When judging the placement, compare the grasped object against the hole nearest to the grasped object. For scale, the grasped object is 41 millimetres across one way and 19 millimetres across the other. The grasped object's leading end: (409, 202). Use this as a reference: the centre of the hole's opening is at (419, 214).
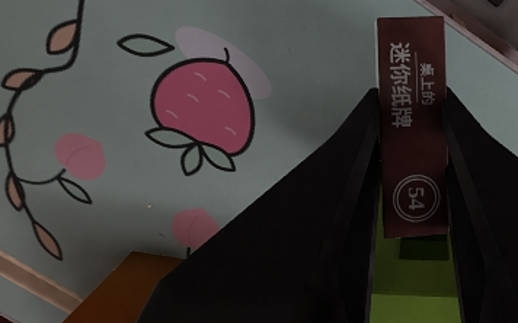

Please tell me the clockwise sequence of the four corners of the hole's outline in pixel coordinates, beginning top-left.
(397, 180), (445, 180), (449, 261), (385, 259)

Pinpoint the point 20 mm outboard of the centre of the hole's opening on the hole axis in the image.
(417, 173)

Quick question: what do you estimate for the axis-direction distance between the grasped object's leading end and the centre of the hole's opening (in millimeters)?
28

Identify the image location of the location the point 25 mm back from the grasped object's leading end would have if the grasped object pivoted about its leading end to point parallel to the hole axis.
(406, 135)

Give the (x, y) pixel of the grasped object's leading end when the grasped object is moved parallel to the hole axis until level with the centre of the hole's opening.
(412, 271)

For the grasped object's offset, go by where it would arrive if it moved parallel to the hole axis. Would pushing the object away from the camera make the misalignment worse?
No

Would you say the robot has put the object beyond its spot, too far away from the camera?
No

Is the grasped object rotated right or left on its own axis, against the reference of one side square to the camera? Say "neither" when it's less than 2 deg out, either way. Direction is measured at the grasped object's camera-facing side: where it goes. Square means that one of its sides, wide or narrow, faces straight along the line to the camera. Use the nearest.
right

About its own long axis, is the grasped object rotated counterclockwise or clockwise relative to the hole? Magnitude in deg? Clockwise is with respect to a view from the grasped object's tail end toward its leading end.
10.8 deg counterclockwise

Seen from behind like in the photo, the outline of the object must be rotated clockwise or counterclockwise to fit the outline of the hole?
clockwise

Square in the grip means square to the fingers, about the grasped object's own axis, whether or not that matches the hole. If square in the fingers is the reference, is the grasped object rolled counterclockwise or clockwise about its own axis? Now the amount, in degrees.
6.7 deg counterclockwise

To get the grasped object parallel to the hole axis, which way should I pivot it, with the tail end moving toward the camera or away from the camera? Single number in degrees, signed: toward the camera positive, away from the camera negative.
13.6

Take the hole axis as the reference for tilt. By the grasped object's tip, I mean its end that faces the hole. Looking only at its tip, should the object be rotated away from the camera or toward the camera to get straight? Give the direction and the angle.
Away from the camera, 13.6°
